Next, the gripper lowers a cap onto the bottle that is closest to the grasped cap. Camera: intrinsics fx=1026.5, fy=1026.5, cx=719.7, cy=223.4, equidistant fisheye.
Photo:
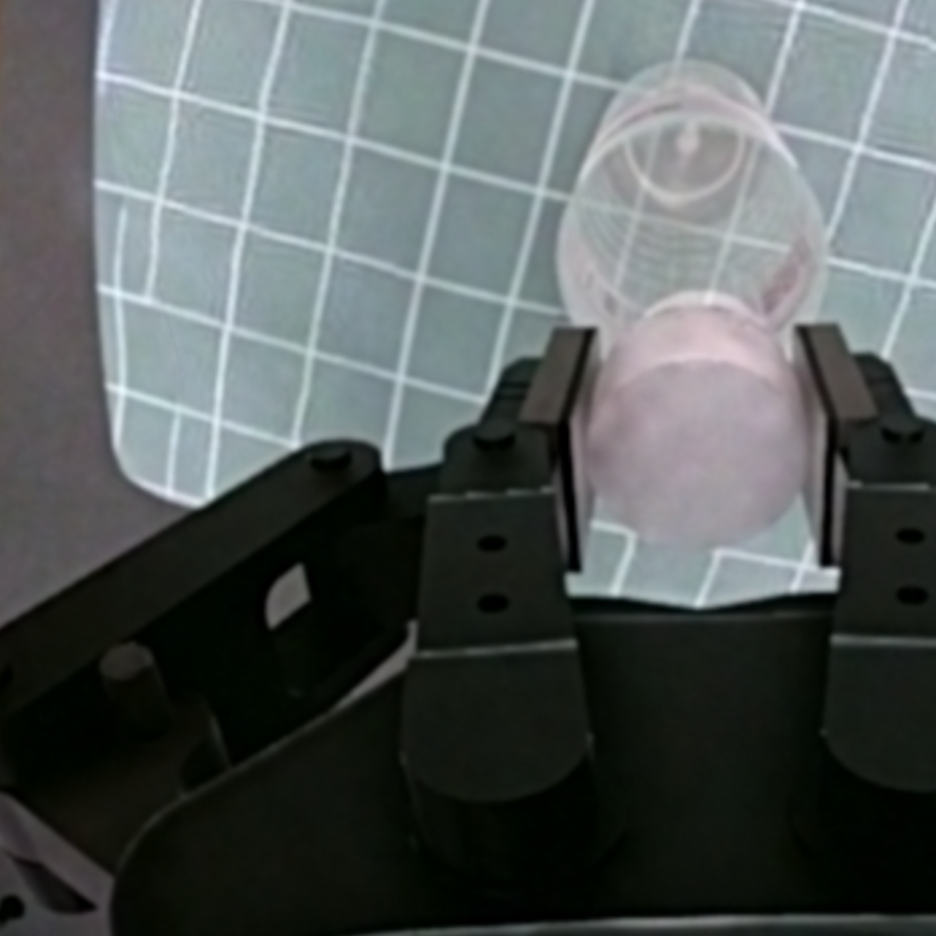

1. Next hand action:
Move the cap 0.8 mm right and 5.0 mm away from the camera. Then guide it straight on.
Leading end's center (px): (696, 396)
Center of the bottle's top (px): (699, 358)
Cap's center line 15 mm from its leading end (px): (697, 441)
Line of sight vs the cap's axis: 25°
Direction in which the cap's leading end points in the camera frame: [-0.03, -0.26, 0.96]
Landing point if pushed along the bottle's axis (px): (693, 333)
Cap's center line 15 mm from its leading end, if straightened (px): (699, 441)
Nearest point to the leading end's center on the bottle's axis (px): (703, 425)
